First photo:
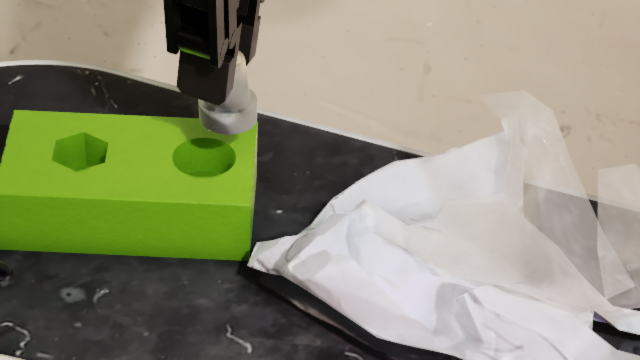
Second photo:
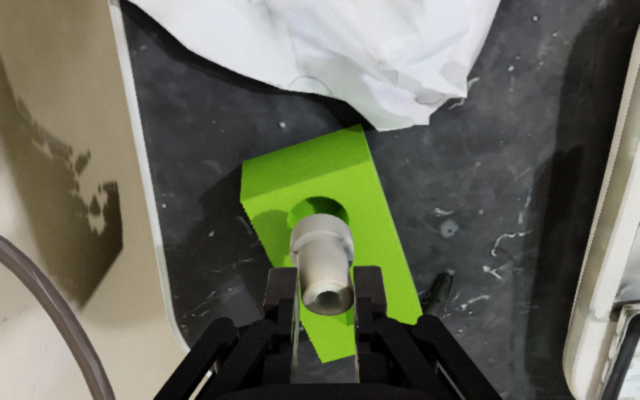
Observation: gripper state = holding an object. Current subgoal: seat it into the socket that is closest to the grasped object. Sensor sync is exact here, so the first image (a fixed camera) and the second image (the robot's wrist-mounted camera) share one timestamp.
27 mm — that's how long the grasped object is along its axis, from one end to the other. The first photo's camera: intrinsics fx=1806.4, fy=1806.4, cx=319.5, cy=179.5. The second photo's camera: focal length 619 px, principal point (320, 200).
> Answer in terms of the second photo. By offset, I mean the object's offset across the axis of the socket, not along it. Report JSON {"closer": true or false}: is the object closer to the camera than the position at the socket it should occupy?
{"closer": true}

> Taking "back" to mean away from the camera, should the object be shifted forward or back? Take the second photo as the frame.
back

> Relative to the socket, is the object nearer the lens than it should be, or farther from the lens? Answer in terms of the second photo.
Nearer

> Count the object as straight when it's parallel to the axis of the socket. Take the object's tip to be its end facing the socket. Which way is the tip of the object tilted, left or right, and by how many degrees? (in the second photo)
Right, 4 degrees

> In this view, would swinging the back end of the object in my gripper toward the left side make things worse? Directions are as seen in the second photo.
Yes
